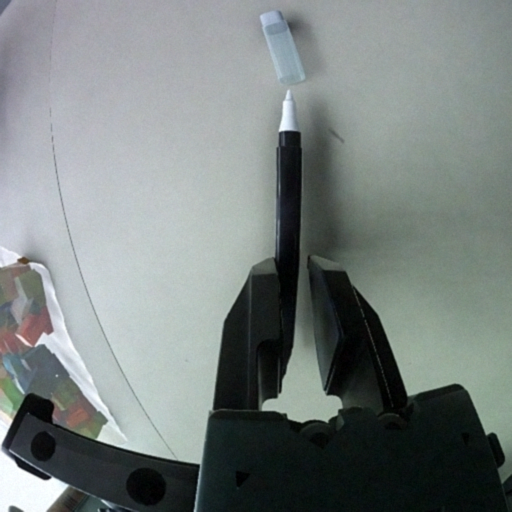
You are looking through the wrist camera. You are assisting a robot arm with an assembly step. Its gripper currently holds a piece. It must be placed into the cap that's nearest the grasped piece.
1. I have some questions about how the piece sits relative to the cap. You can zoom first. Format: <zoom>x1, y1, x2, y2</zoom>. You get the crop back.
<zoom>230, 10, 360, 140</zoom>
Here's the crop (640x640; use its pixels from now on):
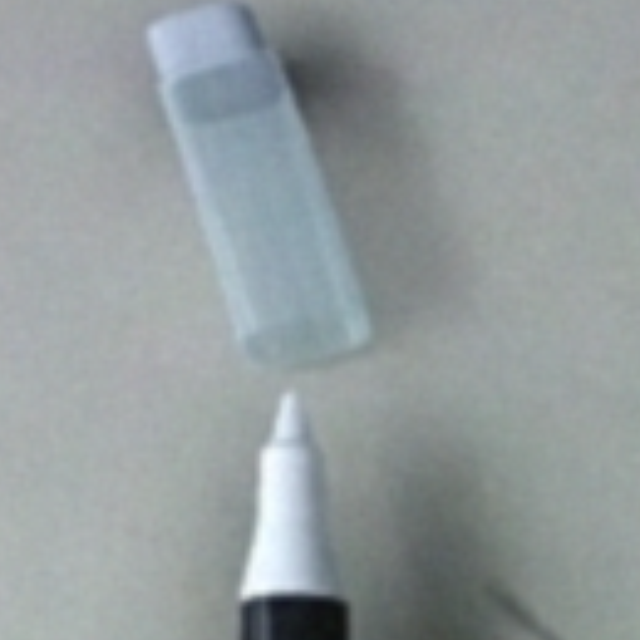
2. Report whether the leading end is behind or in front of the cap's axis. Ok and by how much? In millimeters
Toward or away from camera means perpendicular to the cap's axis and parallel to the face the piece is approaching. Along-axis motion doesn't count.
in front, 4.5 mm
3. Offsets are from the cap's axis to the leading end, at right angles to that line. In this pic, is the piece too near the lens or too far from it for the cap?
Too near
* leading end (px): [292, 391]
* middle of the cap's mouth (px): [308, 340]
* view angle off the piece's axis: 70.3 degrees
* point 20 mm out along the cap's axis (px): [371, 564]
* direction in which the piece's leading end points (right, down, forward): [0.00, -0.96, -0.29]
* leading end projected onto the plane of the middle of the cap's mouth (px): [273, 328]
